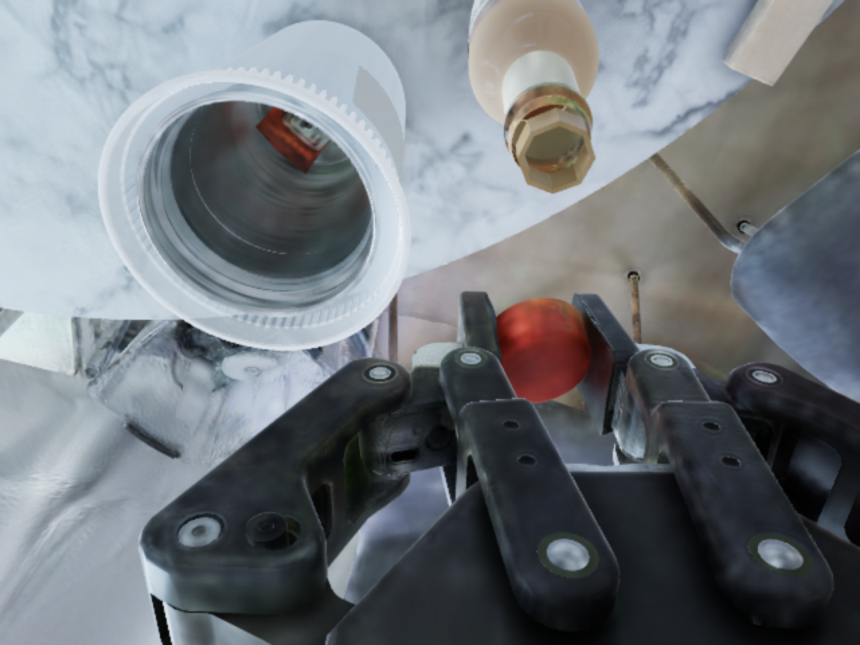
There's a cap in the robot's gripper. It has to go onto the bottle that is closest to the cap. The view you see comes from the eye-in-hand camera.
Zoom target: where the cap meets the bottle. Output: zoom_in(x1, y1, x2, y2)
zoom_in(340, 80, 780, 520)
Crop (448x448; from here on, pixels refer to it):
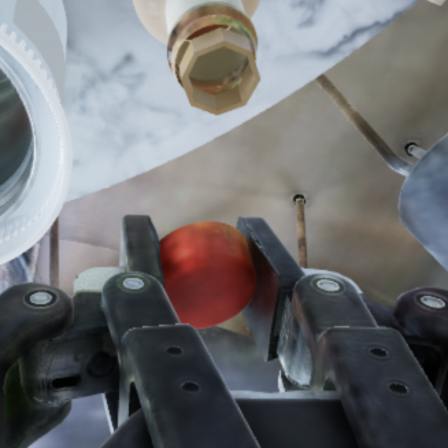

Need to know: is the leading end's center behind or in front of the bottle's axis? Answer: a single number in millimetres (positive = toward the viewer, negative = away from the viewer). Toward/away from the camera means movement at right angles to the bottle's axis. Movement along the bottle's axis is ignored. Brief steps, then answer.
Leading end at (197, 259), bottle at (220, 79)
Gap along the axis ≈ 38.4 mm
Pushed straight on, it lands at (188, 178)
Its miss has a component of 90.6 px away from the viewer
Scale that way ≈ 3.11 px/mm
Offset = 90.6 / 3.11 = 29.1 mm
Final answer: -29.1

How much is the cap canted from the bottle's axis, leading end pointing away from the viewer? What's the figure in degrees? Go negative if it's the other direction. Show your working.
Leading end at (197, 259)
10 mm back along its center line: (204, 286)
If it were straight, that would be at (200, 285)
The difference has a component of 0.9 px away from the viewer
At about 3.09 px/mm, that's 0.9 / 3.09 = 0.3 mm
Its rear end leans asin(0.3 / 10) = 2° that way, so its leading end points toward the viewer
Final answer: -2

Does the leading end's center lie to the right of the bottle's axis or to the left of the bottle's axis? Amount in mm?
left, 13.2 mm

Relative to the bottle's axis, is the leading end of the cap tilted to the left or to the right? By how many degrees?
left, 6°

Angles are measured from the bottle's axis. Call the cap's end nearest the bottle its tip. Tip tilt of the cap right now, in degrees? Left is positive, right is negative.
+6°
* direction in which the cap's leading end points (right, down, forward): [-0.05, -0.62, 0.78]
